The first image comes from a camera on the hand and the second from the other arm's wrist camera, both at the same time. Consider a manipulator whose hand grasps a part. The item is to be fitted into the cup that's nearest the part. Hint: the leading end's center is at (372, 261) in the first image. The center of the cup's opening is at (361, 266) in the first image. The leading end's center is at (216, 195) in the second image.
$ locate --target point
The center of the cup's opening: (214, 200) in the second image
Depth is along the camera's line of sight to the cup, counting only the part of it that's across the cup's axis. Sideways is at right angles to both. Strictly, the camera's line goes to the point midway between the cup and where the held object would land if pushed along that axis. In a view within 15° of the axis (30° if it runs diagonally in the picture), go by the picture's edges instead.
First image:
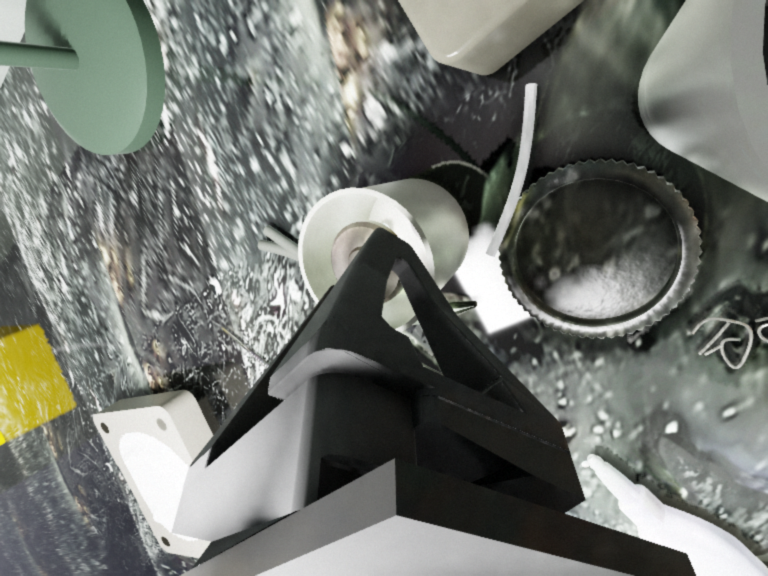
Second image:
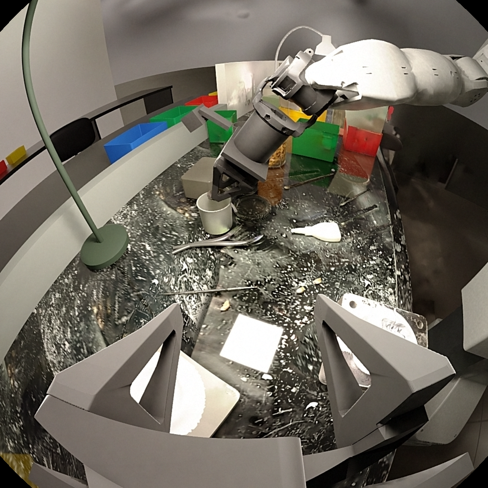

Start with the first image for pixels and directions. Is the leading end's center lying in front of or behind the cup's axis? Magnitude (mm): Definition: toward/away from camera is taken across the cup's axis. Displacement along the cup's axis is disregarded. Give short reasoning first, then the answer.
The first image: leading end at (372, 261), cup at (361, 266)
The second image: leading end at (216, 195), cup at (214, 200)
Let g be the gap along the axis, d the offset away from the first image's camera, and s the offset downward in the first image
s ≈ 0.4 mm
In the first image it looks -4.2 mm out along the axis: 0.56 g + 0.83 d = -4.2
In the second image it looks 8.2 mm out along the axis: 0.81 g - 0.49 d - 0.31 s = 8.2
Solving: g = 5.1 mm, d = -8.5 mm
Final answer: 8.5 mm in front

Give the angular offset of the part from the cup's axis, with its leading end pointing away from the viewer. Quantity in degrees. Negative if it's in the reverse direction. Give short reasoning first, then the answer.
If it were straight, the part would be seen about 33° from end-on
It's seen about 34° from end-on
Its tail end leans 34 - 33 = 1° away from the viewer, so its leading end points toward the viewer
Final answer: -1
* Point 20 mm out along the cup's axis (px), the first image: (333, 282)
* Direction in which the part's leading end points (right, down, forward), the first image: [0.47, -0.31, 0.83]
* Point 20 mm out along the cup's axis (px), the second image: (212, 190)
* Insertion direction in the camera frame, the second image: [0.03, 0.67, 0.74]
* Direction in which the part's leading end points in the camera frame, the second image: [0.07, 0.67, 0.74]
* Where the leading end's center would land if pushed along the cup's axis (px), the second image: (216, 197)
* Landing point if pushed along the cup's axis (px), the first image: (378, 257)

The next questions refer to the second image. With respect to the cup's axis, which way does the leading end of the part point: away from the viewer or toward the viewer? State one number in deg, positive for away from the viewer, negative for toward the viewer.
0

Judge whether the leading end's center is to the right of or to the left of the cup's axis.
Right

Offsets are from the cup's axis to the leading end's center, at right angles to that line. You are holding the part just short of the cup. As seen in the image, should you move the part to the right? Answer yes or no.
No
